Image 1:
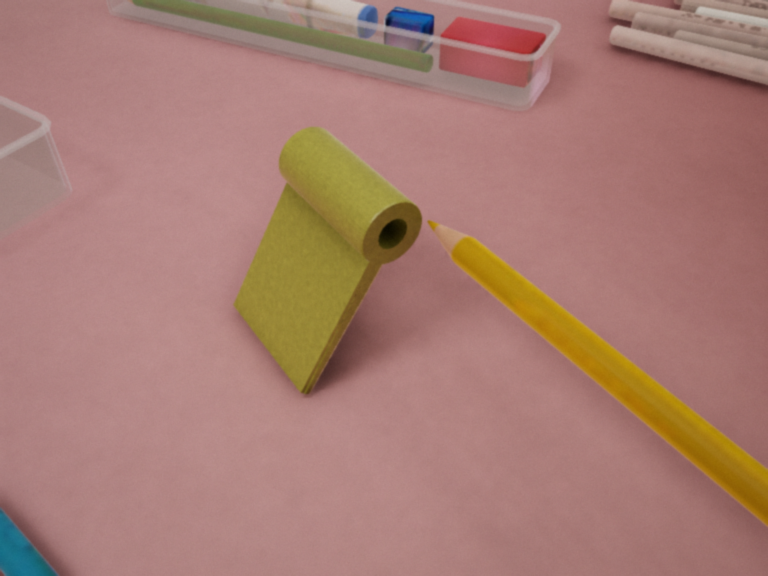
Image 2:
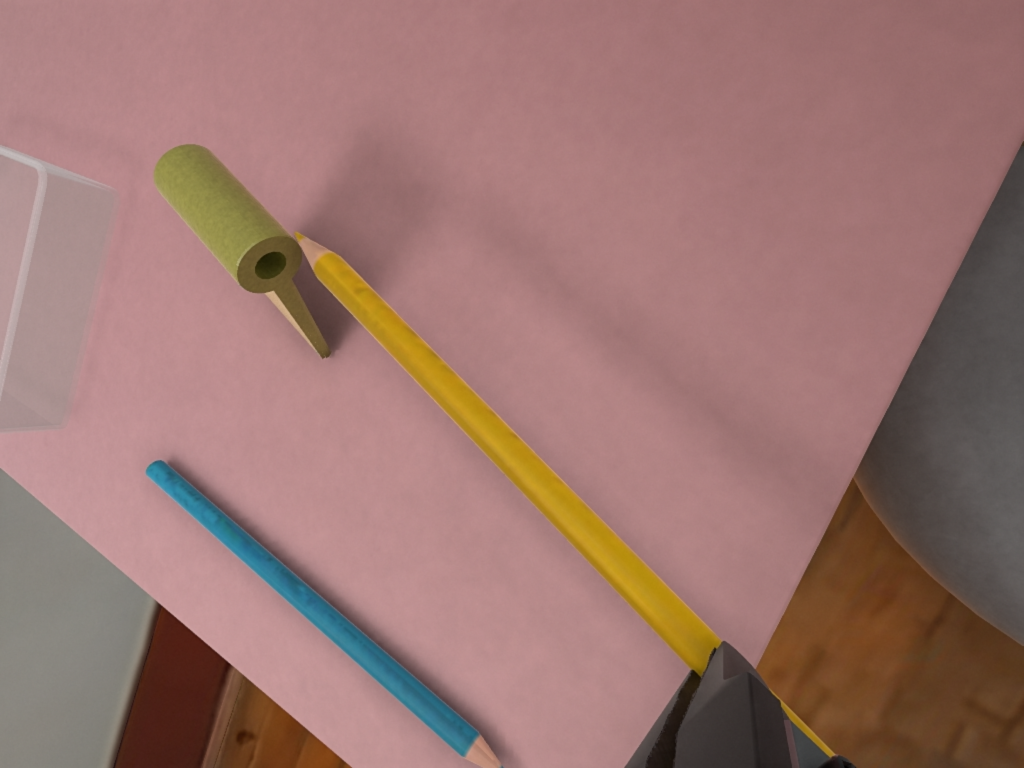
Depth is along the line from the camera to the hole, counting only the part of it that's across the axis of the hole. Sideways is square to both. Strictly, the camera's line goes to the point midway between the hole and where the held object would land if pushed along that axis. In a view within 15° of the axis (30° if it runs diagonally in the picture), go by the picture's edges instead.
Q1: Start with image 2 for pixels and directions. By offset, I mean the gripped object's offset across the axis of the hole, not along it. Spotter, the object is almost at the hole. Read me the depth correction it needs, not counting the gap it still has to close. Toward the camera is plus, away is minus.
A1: -4 mm

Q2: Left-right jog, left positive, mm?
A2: 10 mm

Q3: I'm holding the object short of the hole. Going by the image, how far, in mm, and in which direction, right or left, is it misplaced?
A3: 10 mm, right
